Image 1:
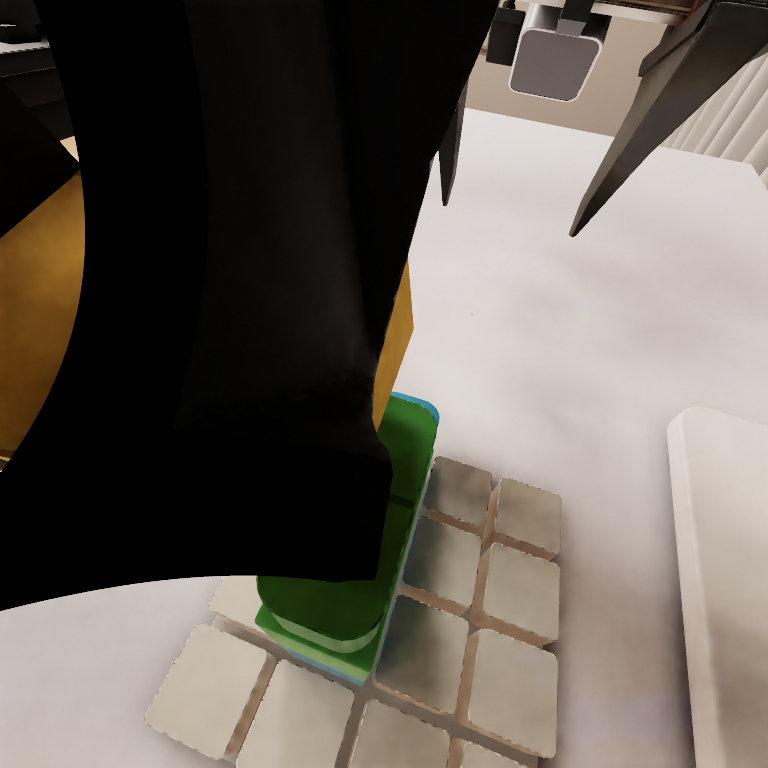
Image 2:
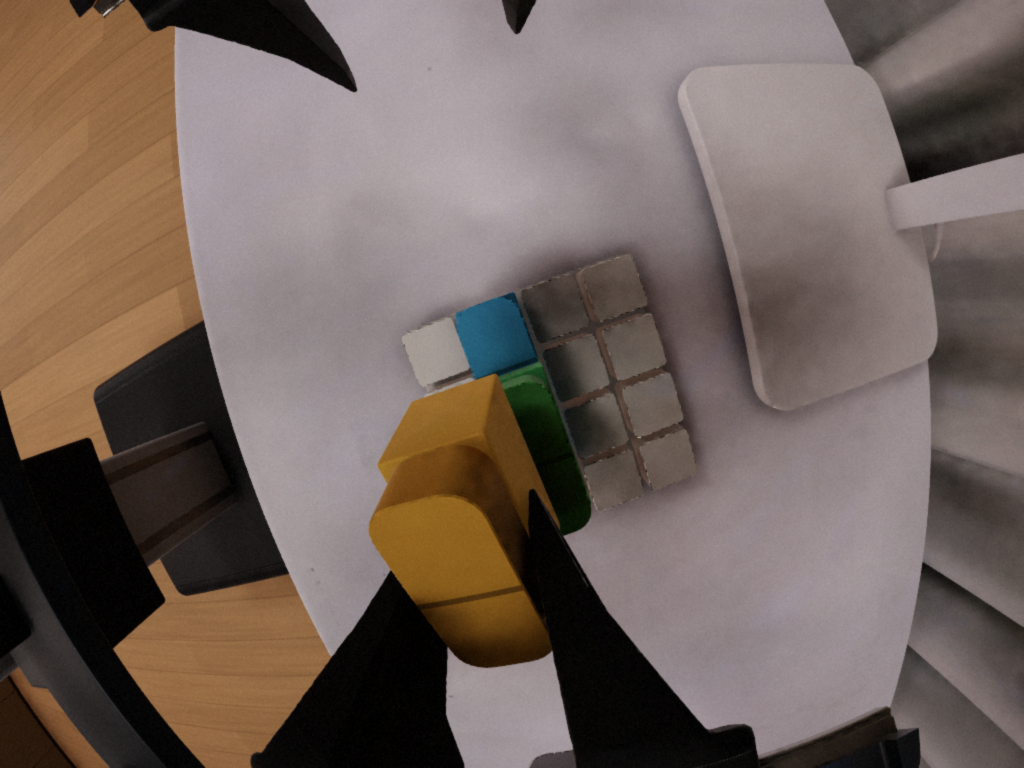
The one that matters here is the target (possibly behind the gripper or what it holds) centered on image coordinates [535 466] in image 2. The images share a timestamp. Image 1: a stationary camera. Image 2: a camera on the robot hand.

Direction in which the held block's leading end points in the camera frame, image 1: [0.12, 0.51, 0.85]
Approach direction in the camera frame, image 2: [0.01, -0.14, 0.99]
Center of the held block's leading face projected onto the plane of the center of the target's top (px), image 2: x=491, y=458
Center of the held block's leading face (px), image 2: x=489, y=468
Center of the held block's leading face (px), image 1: x=318, y=416
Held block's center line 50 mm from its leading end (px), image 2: x=470, y=577
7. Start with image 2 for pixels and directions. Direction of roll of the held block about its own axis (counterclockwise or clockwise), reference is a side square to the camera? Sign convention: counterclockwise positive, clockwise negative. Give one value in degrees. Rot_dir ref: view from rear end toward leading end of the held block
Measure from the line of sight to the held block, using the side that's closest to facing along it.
30.2
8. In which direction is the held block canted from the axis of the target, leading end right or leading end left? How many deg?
Right, 2.4°
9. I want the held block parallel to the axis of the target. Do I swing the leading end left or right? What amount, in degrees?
Left, 2.4°
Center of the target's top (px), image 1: x=360, y=486
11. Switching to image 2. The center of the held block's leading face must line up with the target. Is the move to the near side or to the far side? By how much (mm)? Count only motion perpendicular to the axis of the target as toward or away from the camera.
Far side, 3 mm
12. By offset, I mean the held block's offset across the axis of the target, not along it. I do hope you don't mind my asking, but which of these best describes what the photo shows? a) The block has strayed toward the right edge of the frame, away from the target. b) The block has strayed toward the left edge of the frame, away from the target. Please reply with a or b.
b
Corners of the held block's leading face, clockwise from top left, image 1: x=314, y=309, x=414, y=326, x=325, y=577, x=197, y=529
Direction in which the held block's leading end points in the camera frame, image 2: [0.05, -0.38, 0.92]
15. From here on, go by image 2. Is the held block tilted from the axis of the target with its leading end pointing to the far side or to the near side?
Near side
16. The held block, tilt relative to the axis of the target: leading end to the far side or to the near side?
Near side
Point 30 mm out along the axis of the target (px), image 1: x=364, y=411
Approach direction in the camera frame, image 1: [-0.07, 0.65, 0.75]
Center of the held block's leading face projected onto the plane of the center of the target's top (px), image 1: x=321, y=441
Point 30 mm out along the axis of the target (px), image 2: x=540, y=498
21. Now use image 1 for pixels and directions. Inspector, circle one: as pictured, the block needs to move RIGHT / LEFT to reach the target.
Right
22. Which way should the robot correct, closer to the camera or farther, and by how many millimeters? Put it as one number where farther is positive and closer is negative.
-13 mm
